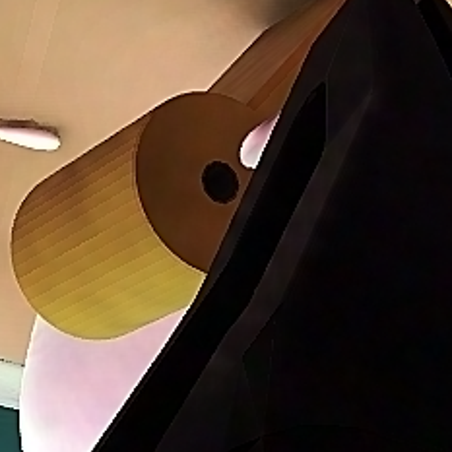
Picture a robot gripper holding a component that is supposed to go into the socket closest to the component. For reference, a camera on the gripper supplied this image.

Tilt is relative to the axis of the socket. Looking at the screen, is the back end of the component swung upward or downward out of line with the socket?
upward

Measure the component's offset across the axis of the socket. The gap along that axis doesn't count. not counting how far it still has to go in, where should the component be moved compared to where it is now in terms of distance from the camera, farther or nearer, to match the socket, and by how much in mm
farther, 9 mm

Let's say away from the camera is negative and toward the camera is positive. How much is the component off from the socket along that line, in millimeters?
+9 mm
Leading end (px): (247, 160)
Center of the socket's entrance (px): (220, 182)
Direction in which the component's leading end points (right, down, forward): [-0.54, 0.53, 0.65]
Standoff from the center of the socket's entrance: 18 mm
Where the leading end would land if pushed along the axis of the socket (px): (172, 202)
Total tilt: 11 degrees
